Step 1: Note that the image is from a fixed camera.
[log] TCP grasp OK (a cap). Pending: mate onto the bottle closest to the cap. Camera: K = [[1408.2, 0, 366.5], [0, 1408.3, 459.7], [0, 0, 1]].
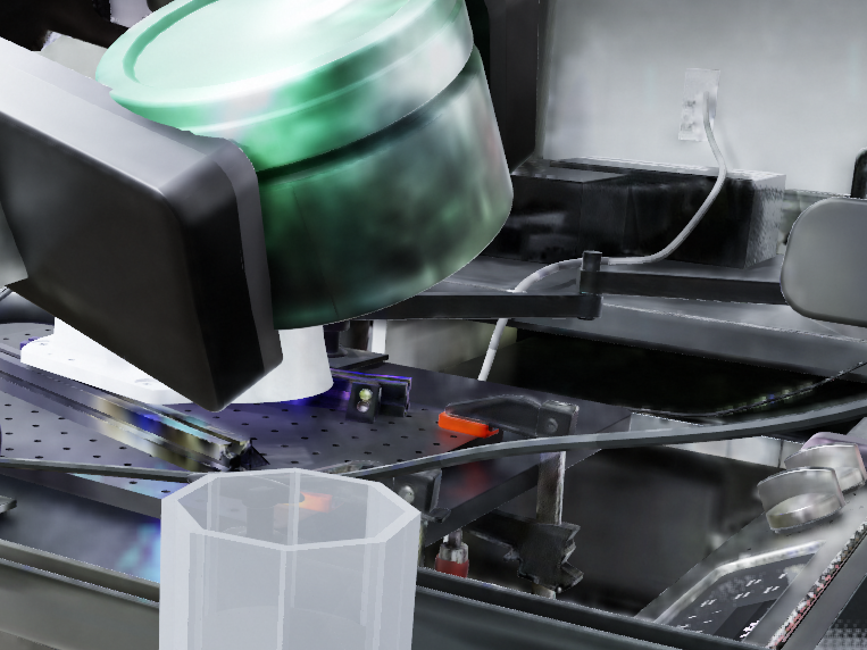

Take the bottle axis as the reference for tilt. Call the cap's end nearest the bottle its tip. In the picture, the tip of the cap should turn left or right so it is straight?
left
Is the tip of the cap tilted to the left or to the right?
The tip is tilted to the right.
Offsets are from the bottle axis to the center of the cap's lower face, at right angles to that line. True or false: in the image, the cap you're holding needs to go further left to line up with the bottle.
True
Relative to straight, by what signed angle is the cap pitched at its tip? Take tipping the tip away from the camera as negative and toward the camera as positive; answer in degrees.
-20°
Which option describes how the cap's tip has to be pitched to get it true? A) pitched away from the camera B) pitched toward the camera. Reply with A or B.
B
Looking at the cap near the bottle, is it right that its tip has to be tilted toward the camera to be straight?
Yes
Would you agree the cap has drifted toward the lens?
Yes
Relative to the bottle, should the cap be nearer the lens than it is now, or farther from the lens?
Farther
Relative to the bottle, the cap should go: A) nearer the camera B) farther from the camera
B
